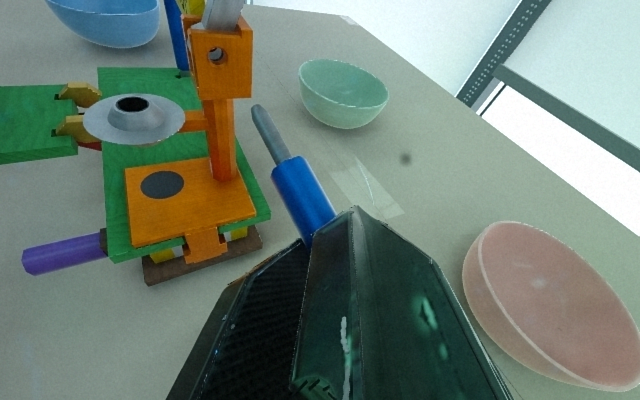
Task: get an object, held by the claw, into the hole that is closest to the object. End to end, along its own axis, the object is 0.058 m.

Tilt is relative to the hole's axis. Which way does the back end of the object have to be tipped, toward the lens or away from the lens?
Toward the lens
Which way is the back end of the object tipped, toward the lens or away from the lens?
Away from the lens
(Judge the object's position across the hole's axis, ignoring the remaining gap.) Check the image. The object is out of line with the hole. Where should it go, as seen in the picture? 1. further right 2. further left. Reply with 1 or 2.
2
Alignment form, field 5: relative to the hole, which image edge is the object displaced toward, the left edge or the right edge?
Right edge
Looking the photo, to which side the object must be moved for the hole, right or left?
Left
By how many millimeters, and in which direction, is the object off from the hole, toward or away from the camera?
2.0 mm away from the camera
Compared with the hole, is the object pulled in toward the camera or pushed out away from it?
Pushed out
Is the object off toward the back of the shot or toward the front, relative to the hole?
Toward the back
